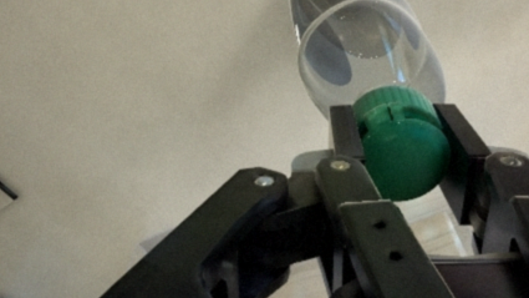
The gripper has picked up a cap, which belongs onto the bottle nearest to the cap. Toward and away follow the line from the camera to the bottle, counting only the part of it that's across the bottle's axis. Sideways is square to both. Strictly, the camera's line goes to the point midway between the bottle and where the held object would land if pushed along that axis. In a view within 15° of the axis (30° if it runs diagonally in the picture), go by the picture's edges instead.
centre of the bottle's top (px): [384, 112]
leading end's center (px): [389, 126]
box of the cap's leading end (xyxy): [343, 84, 436, 164]
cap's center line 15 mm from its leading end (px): [398, 152]
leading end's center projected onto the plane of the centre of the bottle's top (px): [380, 100]
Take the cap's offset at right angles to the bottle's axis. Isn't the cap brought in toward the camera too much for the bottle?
Yes
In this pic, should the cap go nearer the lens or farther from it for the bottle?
Farther
